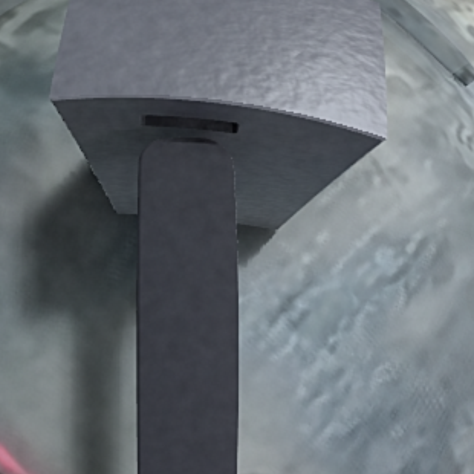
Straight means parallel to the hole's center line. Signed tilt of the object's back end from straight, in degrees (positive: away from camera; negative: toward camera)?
-11°

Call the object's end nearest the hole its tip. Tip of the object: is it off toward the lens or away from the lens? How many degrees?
Away from the lens, 11°

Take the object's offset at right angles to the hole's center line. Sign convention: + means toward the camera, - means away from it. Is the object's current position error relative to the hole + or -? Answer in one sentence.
The error is -.

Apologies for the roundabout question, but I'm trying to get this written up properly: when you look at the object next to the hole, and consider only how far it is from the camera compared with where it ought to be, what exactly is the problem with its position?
It's too far from the camera

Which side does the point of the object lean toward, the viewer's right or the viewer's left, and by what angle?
The viewer's left, 5°

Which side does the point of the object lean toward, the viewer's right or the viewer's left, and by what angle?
The viewer's left, 5°

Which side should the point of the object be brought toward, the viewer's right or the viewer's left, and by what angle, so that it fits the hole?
The viewer's right, 5°
